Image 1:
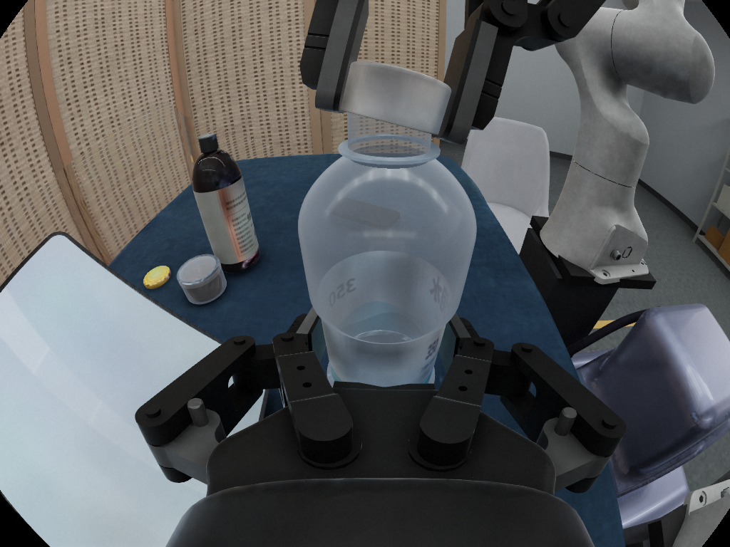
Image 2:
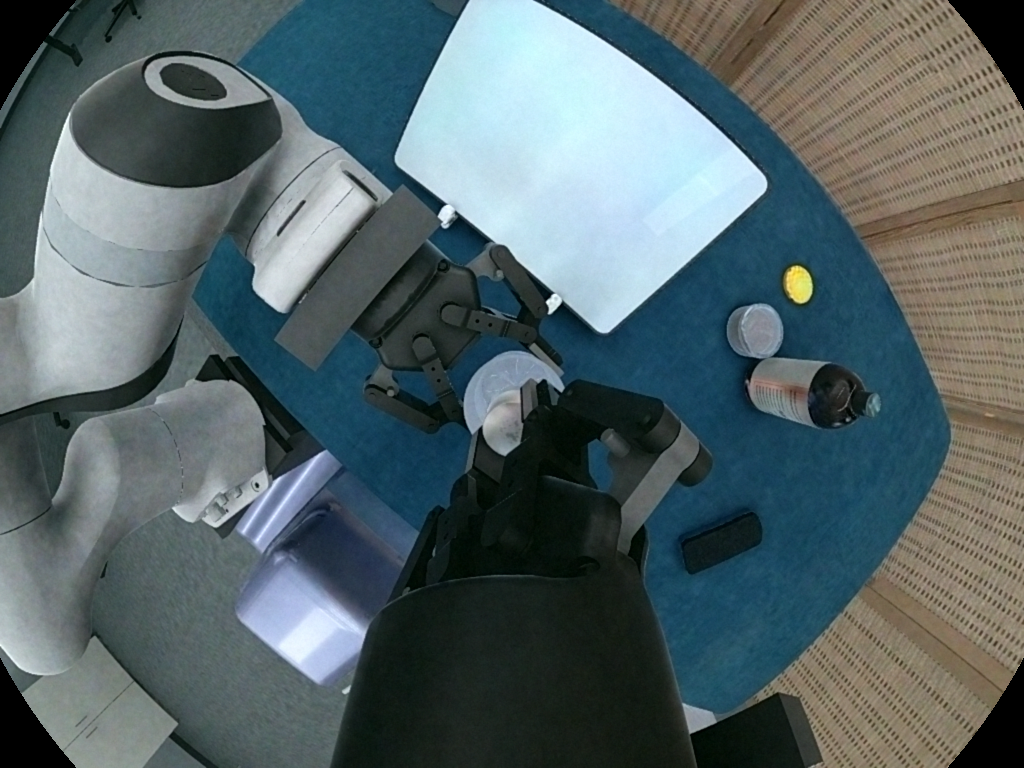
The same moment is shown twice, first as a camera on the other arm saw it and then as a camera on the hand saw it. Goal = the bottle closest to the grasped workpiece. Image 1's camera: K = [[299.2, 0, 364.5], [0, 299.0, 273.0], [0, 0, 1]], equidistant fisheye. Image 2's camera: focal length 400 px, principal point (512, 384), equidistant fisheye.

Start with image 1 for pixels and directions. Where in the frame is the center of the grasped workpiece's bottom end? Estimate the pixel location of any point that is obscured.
(389, 120)
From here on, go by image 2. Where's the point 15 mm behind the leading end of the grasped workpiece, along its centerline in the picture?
(513, 431)
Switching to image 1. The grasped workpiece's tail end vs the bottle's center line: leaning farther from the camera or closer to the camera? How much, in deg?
farther, 8°
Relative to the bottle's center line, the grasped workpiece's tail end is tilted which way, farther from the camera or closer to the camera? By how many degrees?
farther, 8°
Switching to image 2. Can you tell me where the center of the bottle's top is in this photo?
(515, 414)
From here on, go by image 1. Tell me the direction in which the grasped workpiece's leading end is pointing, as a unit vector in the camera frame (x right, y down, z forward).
[-0.23, 0.82, 0.53]
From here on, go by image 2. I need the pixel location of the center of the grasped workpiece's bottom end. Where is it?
(516, 417)
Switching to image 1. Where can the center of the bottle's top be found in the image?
(389, 145)
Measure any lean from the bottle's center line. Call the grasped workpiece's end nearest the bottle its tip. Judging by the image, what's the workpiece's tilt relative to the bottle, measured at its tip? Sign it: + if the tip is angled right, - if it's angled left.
-14°
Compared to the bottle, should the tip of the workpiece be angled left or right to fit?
Right.
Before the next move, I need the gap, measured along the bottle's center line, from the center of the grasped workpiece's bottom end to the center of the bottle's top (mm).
7.8 mm
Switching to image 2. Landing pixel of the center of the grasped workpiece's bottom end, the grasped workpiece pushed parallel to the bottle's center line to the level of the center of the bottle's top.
(516, 414)
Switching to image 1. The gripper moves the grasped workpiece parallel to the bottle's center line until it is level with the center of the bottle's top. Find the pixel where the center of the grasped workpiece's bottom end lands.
(388, 145)
